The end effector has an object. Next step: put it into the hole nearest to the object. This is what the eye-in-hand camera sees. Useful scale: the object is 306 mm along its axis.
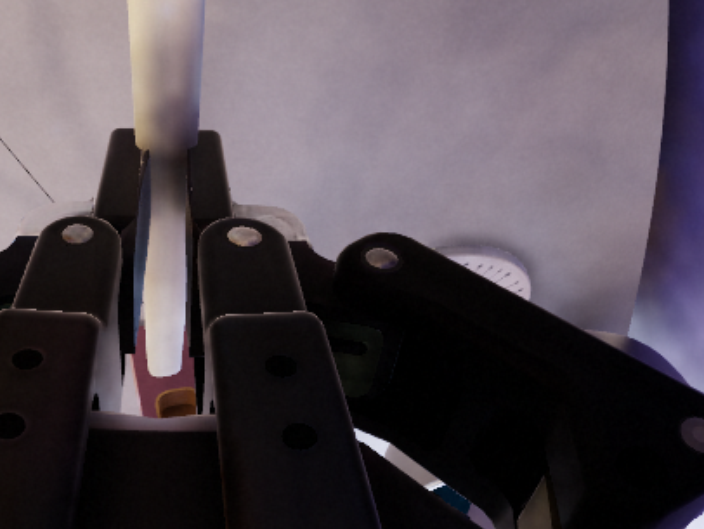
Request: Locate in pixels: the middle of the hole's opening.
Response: (180, 406)

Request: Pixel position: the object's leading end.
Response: (164, 365)

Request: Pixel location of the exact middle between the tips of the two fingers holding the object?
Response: (165, 169)

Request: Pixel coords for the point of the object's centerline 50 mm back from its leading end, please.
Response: (163, 301)

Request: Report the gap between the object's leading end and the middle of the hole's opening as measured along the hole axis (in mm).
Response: 42 mm

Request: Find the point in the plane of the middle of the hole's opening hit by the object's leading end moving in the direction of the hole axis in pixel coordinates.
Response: (165, 413)

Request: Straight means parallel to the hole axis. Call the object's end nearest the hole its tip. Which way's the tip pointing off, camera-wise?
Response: Away from the camera.

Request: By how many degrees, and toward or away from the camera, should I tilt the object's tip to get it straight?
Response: 6.8 degrees, toward the camera.

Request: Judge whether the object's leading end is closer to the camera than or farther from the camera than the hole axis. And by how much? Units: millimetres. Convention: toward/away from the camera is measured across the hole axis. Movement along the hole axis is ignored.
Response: closer, 3 mm
